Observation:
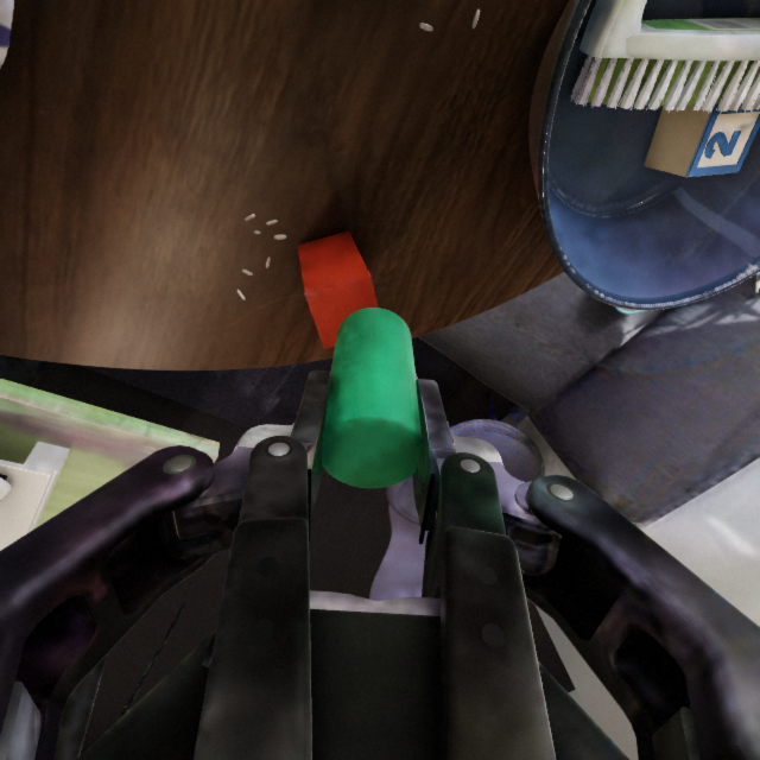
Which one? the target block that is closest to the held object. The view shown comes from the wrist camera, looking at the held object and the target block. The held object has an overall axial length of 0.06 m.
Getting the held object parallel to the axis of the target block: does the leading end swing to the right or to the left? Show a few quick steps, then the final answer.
Leading end at [374, 339]
50 mm back along its center line: [371, 428]
If it were straight, that would be at [407, 428]
The difference has a component of 34.1 px to the left
At about 3.43 px/mm, that's 34.1 / 3.43 = 9.9 mm
Its rear end leans asin(9.9 / 50) = 11° that way, so its leading end points to the right
Answer: left
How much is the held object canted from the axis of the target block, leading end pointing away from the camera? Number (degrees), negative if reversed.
+4
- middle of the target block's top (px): [346, 314]
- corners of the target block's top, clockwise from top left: [304, 294], [371, 275], [384, 332], [324, 350]
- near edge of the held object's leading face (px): [363, 307]
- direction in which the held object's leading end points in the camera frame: [0.00, -0.60, 0.80]
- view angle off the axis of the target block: 29°
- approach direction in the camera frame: [-0.21, -0.60, 0.78]
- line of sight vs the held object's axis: 31°
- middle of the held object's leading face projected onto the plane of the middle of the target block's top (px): [362, 310]
